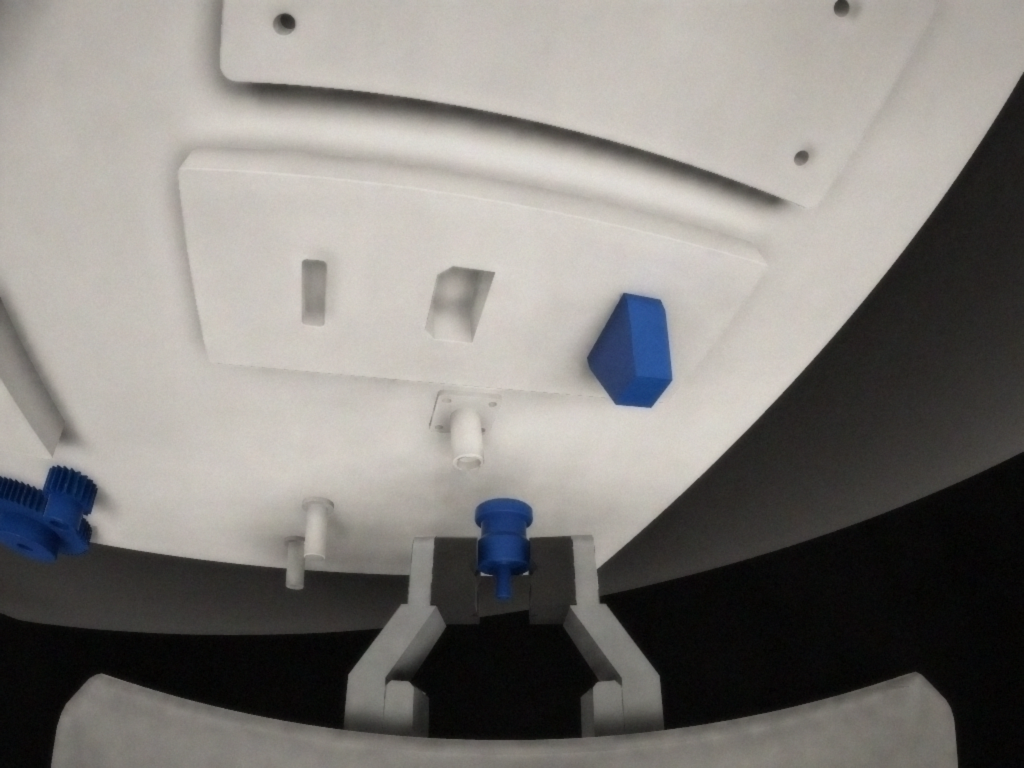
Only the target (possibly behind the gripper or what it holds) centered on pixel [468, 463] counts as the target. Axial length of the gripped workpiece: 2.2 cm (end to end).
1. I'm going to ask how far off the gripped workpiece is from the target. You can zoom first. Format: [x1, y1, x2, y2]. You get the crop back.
[380, 420, 610, 650]
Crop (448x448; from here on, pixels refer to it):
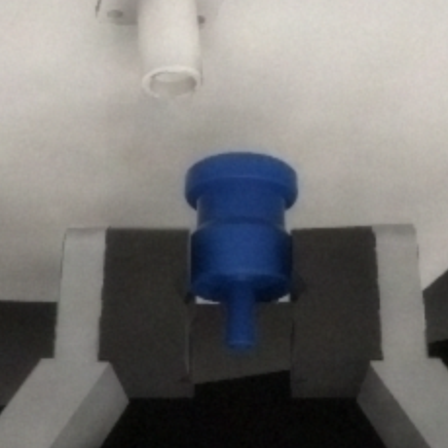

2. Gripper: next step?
Tilt the gripped workpiece's tail end 6.3 degrees to the right, pivoting on its leading end. Move the gripped workpiece 7.6 mm to the left. Then slide it straight on.
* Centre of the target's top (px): [172, 84]
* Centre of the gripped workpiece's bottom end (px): [241, 175]
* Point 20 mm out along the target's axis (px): [184, 223]
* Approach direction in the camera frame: [-0.11, -0.78, 0.62]
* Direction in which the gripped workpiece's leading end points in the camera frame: [0.00, -0.78, 0.62]
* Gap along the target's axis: 14.1 mm
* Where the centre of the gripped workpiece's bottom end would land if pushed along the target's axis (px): [229, 79]
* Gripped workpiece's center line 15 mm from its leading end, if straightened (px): [254, 286]
